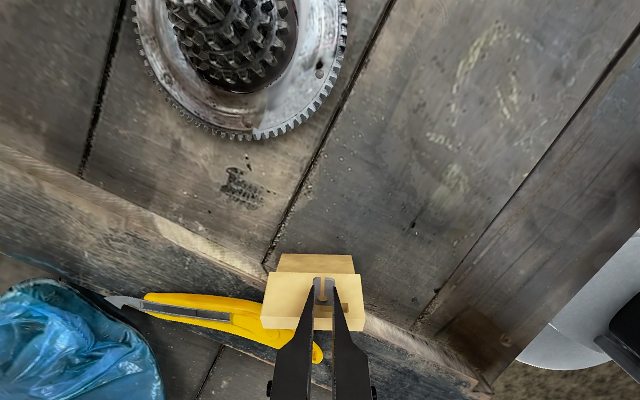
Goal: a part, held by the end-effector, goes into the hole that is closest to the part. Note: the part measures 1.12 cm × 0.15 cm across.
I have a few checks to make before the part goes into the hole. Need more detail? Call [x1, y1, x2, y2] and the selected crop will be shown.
[270, 230, 370, 330]
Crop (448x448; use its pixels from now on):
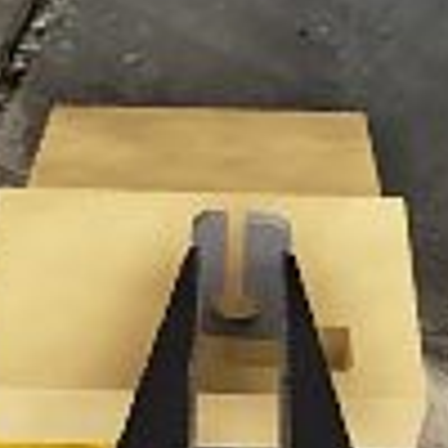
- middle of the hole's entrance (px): (287, 346)
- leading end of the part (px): (240, 334)
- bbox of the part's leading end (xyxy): [194, 325, 286, 342]
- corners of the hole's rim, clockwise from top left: (224, 323), (350, 326), (353, 370), (223, 366)
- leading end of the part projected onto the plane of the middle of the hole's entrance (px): (240, 339)

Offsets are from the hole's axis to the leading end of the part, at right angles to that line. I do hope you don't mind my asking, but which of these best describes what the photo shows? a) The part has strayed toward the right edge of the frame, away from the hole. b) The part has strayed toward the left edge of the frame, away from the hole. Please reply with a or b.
b

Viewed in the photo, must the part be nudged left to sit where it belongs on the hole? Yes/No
No

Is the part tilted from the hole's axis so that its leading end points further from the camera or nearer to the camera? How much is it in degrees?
11 degrees nearer

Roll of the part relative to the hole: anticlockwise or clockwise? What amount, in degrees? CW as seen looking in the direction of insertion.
4 degrees clockwise

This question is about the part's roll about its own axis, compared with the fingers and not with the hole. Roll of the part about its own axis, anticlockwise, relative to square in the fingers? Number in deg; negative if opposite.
-3
